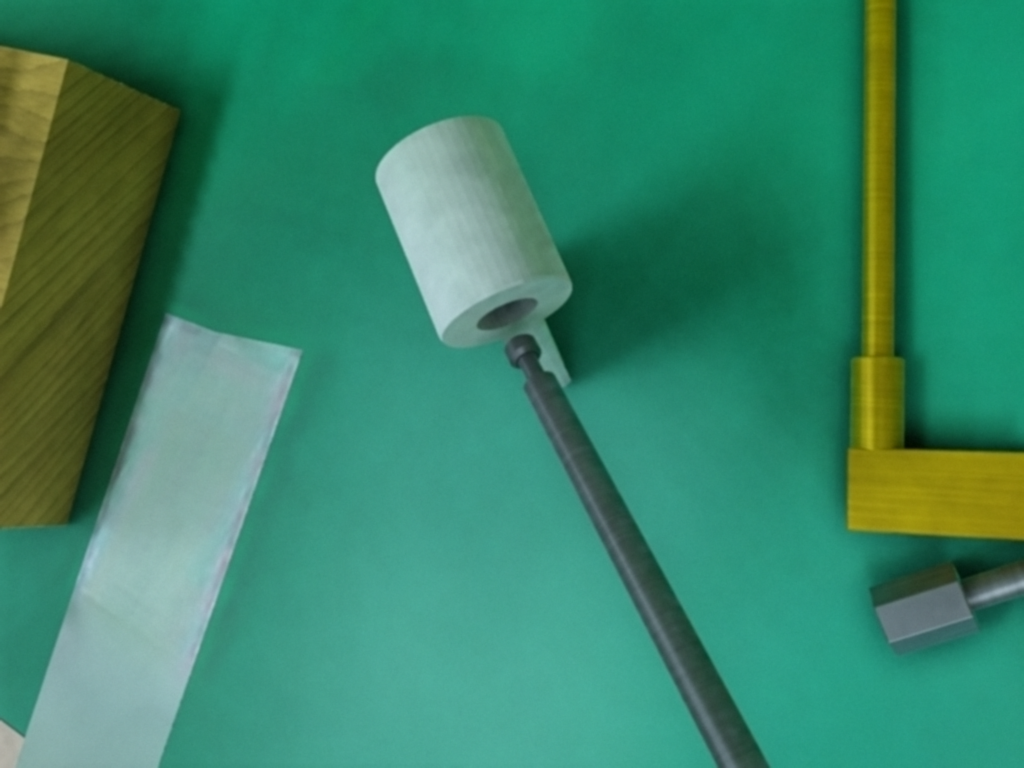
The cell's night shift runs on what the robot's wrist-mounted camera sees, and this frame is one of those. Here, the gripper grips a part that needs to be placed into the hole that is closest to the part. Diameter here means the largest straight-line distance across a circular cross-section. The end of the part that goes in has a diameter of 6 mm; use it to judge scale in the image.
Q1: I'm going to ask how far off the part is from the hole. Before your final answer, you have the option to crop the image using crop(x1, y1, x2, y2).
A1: crop(370, 280, 610, 520)
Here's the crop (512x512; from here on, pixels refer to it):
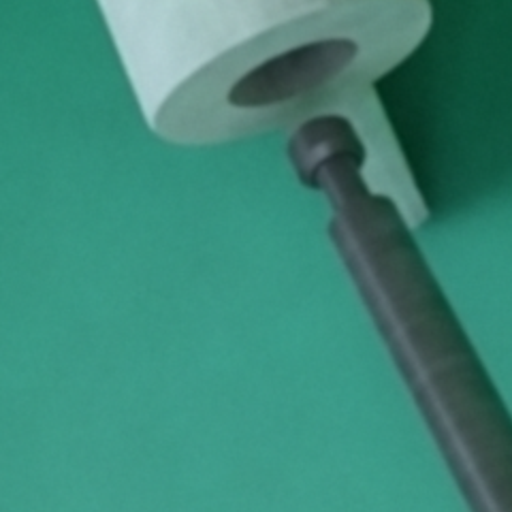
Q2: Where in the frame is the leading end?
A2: [317, 135]
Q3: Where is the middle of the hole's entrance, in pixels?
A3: [293, 73]
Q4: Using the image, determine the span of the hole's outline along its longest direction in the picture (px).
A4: 141
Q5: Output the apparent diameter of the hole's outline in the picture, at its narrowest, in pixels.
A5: 45
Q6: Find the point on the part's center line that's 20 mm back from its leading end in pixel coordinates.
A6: [409, 309]
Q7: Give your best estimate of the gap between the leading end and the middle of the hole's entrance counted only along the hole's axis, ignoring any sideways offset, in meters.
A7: 0.003
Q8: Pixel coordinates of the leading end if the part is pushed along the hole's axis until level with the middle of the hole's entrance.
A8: [302, 100]
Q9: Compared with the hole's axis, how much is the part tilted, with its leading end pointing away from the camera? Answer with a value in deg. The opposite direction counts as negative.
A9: +23.8
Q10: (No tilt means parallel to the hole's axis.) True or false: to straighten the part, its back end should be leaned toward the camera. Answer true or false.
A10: false
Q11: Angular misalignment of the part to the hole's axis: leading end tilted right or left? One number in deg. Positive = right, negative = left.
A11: -3.7
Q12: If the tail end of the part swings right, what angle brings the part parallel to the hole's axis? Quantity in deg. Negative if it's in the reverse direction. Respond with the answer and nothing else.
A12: -3.7
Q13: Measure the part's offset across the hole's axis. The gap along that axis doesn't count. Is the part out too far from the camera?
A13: Yes
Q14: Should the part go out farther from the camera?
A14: No
